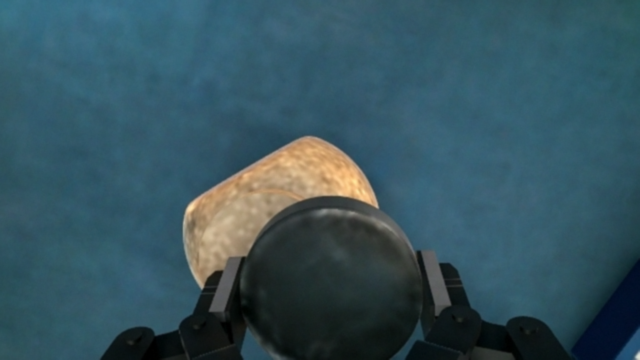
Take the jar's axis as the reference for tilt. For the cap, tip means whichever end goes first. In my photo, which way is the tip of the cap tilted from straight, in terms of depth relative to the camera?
Toward the camera
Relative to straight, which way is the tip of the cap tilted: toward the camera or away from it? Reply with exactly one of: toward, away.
toward
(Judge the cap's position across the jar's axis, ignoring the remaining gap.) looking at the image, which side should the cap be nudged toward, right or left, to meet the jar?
left
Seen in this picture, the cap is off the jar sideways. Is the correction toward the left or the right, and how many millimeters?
Toward the left, 25.0 mm
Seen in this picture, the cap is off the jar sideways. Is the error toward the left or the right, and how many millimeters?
Toward the right, 25.0 mm
